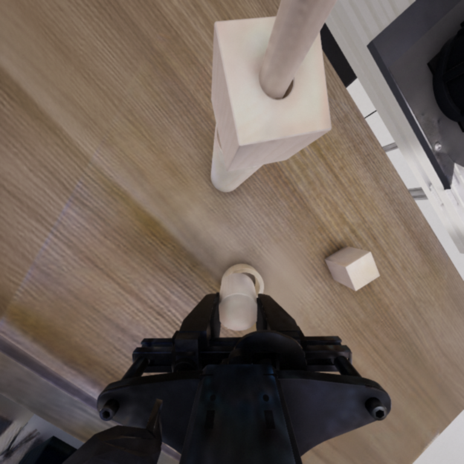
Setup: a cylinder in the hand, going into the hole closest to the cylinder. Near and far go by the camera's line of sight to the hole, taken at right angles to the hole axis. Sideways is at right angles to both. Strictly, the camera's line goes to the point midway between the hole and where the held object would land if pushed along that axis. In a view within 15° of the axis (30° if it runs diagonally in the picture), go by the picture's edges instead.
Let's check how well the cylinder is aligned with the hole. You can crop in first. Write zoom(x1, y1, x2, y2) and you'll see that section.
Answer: zoom(190, 240, 290, 340)
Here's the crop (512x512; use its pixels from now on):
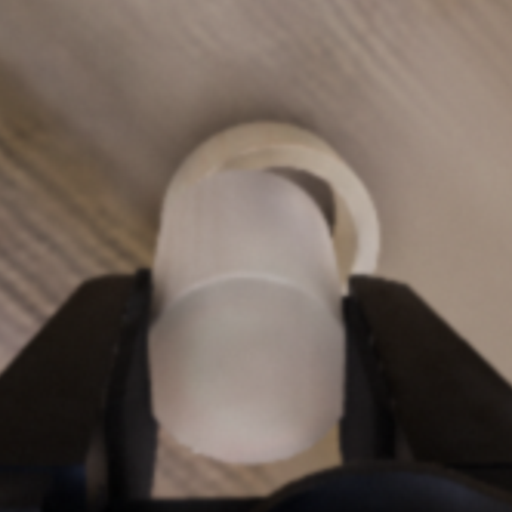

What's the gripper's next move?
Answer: Swing the cylinder's tail end 11 deg to the right, pivoting on its leading end. Shift the cylinder 5.1 mm to the right and 12.1 mm further from the camera. Then slide it straight in.

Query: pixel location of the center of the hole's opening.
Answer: (275, 249)

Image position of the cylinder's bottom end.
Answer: (244, 248)

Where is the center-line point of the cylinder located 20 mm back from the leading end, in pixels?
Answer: (246, 322)

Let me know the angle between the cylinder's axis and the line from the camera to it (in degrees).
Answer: 31

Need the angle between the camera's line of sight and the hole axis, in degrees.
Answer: 28

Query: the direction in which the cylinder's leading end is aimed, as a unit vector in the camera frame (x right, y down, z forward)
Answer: [0.02, -0.20, 0.98]

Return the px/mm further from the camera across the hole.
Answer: 4.8

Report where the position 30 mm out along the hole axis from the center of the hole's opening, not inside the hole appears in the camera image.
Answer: (318, 335)

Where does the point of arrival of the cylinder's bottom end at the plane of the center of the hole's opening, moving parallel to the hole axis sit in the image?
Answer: (227, 207)
